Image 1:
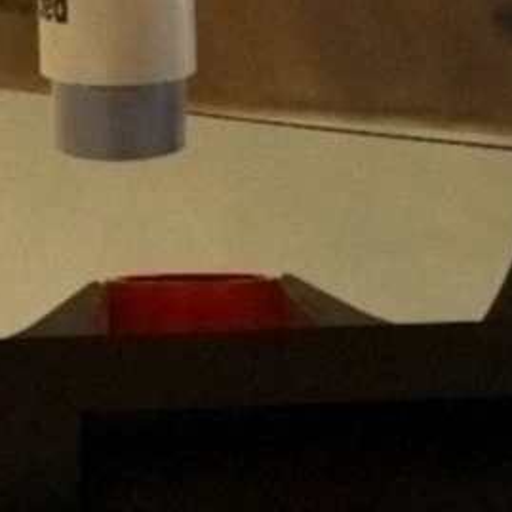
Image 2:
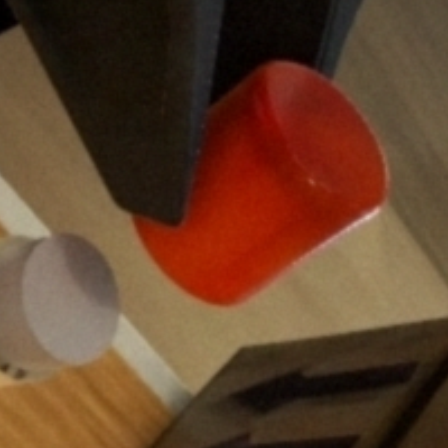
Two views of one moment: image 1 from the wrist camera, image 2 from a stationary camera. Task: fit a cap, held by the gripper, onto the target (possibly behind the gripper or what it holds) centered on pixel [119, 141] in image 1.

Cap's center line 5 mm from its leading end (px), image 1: [191, 314]
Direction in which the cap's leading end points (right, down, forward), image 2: [-0.55, 0.47, 0.69]
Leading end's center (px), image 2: [195, 231]
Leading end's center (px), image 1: [190, 277]

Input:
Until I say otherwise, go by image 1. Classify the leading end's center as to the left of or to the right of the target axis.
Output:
Right
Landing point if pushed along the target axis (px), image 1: [188, 152]

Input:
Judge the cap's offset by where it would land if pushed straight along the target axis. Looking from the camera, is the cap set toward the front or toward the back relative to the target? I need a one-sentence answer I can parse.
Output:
It is set toward the front.

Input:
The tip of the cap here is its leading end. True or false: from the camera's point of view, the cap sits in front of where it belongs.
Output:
True
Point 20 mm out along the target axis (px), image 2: [164, 278]

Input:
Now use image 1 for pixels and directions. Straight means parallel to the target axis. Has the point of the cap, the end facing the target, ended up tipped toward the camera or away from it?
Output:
Away from it

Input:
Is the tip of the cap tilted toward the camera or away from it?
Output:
away
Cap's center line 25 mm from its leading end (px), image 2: [312, 141]
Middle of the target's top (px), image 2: [72, 298]
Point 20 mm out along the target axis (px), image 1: [120, 269]
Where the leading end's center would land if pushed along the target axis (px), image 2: [111, 253]

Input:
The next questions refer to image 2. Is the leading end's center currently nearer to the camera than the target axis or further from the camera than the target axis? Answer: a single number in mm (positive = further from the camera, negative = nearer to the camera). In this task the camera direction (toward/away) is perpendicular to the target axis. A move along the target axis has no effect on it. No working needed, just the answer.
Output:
11

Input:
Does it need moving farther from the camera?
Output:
No.

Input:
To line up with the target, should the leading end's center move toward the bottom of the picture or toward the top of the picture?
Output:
Down
